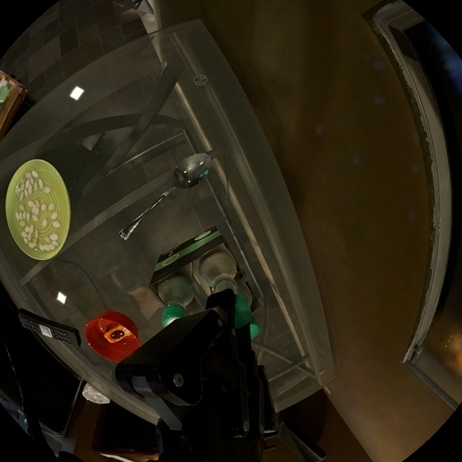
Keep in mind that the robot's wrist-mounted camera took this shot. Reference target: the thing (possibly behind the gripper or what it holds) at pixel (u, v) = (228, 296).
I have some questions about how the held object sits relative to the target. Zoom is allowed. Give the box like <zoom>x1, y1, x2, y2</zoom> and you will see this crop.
<zoom>180, 250, 280, 350</zoom>
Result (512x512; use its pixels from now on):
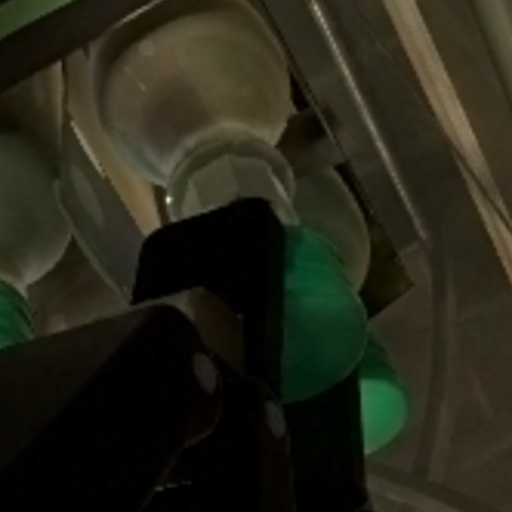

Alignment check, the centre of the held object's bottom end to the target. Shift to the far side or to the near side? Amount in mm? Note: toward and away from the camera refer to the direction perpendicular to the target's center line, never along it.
4.8 mm to the far side

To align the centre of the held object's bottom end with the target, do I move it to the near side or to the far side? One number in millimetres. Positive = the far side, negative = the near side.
+4.8

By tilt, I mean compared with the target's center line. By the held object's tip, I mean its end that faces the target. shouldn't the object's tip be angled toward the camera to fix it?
no

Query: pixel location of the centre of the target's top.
[247, 235]

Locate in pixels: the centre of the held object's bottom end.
[266, 283]

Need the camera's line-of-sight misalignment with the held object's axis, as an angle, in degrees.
41

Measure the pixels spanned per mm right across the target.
5.4

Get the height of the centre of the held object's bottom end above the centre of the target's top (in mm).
22.6

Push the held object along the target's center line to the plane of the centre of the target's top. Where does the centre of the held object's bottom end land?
[239, 215]
